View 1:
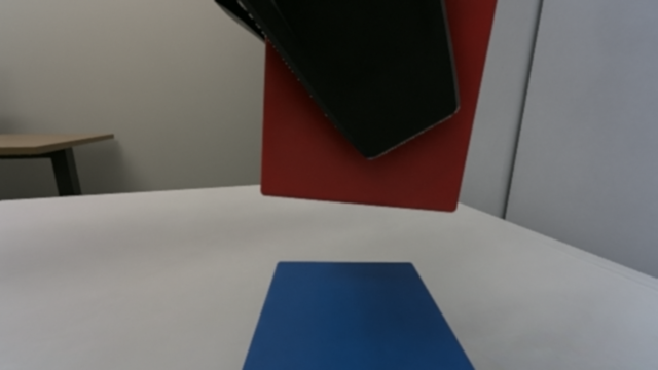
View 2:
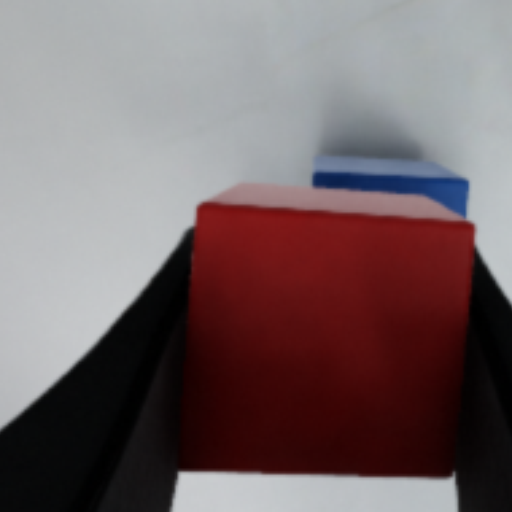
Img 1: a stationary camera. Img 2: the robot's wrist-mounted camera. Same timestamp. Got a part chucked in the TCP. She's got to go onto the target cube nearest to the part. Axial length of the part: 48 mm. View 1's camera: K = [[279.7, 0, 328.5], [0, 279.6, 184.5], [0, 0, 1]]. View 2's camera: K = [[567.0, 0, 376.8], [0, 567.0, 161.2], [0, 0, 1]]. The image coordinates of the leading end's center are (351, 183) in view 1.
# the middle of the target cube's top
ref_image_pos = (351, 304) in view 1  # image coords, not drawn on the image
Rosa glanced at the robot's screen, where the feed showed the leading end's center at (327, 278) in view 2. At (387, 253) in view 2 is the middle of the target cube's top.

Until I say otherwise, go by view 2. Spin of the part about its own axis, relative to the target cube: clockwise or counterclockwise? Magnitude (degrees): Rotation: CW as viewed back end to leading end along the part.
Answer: Clockwise, 1.5 degrees
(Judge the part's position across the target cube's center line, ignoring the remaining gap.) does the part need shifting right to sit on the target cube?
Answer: yes
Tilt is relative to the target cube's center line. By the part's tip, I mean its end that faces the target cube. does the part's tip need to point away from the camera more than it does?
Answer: no
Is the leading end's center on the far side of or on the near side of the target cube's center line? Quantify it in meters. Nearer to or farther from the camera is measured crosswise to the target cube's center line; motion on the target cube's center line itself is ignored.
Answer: Near side, 0.0068 m
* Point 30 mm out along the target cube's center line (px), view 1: (355, 198)
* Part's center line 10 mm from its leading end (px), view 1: (355, 151)
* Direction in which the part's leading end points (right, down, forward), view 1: [-0.09, 0.97, 0.22]
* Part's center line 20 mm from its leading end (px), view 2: (327, 300)
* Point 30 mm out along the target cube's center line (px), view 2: (402, 284)
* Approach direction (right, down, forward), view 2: [-0.11, -0.11, 0.99]
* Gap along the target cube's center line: 0.0292 m
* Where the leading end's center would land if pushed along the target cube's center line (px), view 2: (325, 248)
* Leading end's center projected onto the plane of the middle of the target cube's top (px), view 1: (348, 267)
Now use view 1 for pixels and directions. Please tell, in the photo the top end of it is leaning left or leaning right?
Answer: right
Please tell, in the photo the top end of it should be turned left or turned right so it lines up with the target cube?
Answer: left
